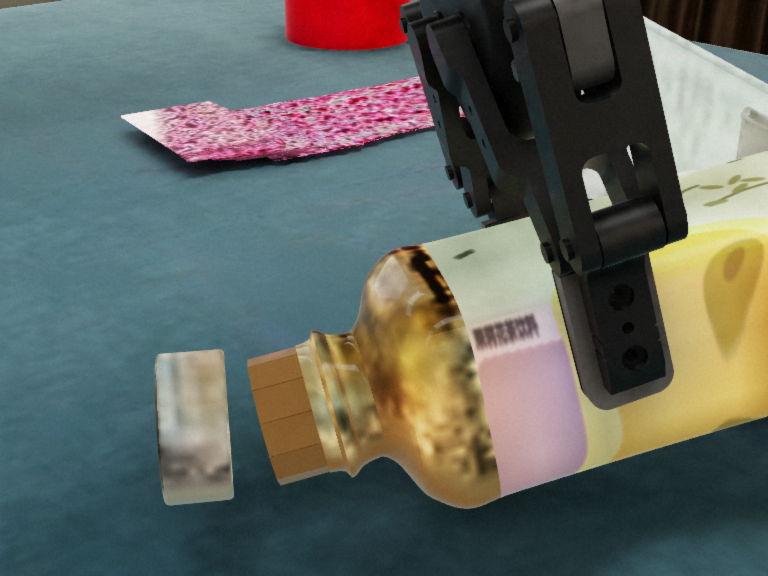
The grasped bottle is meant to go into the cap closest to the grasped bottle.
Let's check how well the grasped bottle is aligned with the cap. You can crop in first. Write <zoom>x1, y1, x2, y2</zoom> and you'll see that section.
<zoom>110, 106, 580, 576</zoom>
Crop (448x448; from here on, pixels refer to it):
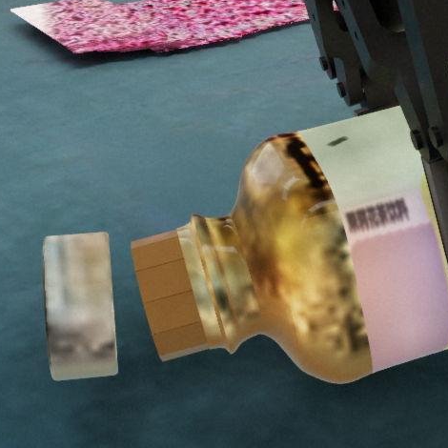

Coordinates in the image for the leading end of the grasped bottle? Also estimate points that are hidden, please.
[146, 301]

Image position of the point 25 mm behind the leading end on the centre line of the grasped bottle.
[231, 277]

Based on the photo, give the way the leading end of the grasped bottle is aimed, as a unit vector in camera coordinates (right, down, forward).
[-0.96, 0.27, -0.08]

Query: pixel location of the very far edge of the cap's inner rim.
[113, 303]

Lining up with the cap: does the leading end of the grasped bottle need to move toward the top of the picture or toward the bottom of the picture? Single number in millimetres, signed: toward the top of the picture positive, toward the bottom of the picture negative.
0.4

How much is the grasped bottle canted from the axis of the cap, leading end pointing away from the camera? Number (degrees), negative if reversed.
5

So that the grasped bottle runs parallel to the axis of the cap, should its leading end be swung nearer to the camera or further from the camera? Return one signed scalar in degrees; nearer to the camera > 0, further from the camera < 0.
5

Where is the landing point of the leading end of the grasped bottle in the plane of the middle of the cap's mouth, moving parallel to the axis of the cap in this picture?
[113, 304]

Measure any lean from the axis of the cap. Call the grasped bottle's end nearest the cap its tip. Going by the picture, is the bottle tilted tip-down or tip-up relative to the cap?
tip-down

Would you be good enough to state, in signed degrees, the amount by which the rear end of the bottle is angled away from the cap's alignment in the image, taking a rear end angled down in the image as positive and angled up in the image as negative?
-11°

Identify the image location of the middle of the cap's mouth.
[113, 303]
